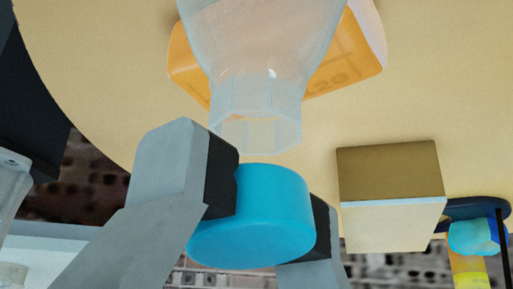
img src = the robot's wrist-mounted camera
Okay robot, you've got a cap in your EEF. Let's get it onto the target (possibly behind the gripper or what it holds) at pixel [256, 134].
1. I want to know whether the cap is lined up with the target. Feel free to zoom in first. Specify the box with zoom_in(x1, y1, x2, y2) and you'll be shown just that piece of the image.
zoom_in(110, 59, 340, 289)
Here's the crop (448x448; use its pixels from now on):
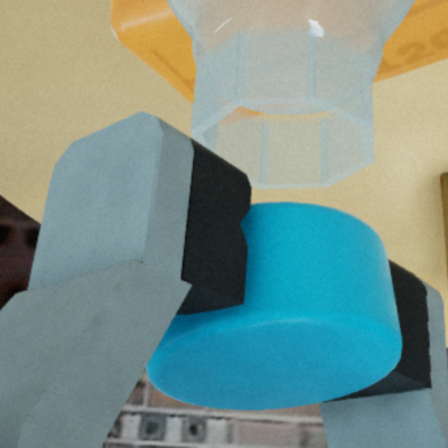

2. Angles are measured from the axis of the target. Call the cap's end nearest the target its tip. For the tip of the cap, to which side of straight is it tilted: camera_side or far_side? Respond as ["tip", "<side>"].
["tip", "far_side"]

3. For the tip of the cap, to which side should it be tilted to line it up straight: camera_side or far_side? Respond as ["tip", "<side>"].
["tip", "camera_side"]

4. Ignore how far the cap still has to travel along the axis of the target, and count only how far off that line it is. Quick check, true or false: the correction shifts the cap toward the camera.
True

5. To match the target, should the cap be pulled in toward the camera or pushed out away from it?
Pulled in

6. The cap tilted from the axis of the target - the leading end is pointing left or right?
left

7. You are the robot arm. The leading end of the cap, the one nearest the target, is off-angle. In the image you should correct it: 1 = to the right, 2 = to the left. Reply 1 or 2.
1
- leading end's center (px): [266, 260]
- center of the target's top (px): [285, 147]
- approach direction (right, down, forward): [0.03, -0.87, 0.49]
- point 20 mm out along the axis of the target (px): [280, 287]
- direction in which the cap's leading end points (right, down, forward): [-0.09, -0.83, 0.56]
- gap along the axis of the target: 15.1 mm
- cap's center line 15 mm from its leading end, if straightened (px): [261, 375]
